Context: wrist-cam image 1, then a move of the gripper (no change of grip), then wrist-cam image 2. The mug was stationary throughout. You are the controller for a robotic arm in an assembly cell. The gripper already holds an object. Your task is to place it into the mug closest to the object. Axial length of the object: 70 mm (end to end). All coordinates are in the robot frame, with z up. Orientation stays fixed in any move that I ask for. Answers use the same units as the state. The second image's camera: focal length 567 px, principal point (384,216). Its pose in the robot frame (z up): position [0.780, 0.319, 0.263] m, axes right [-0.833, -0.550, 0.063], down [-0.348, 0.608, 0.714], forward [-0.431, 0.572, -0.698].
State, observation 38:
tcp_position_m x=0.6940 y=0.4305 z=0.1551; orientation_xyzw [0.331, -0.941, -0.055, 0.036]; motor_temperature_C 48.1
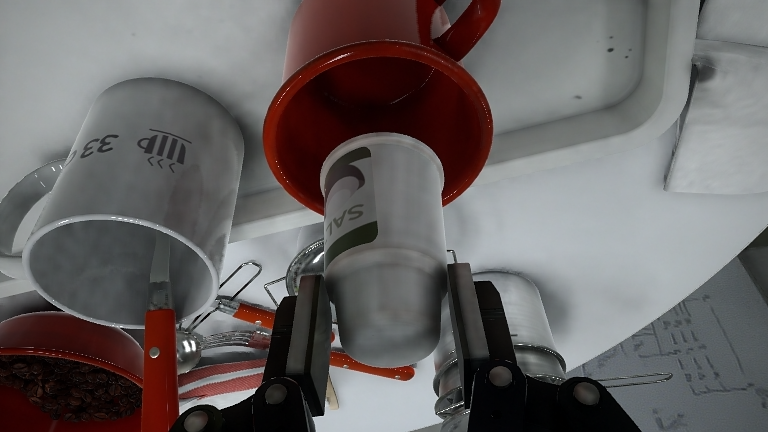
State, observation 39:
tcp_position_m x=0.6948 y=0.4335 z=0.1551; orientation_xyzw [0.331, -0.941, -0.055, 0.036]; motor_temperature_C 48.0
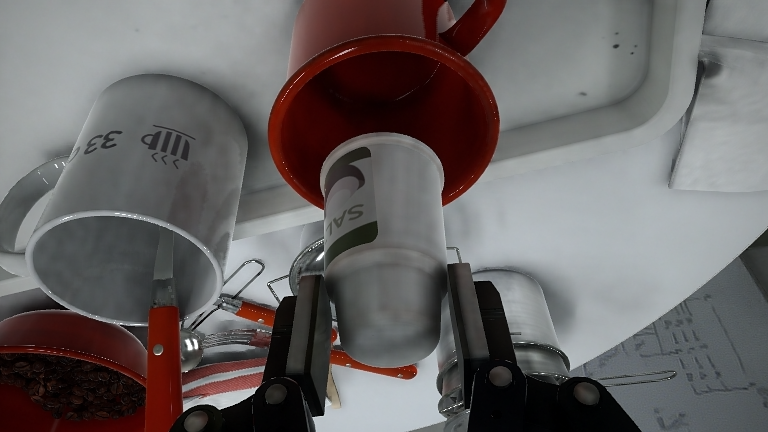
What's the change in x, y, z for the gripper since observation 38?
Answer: x=0.0008 y=0.0030 z=0.0000
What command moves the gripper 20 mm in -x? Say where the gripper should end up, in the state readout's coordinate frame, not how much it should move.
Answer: x=0.6748 y=0.4335 z=0.1551
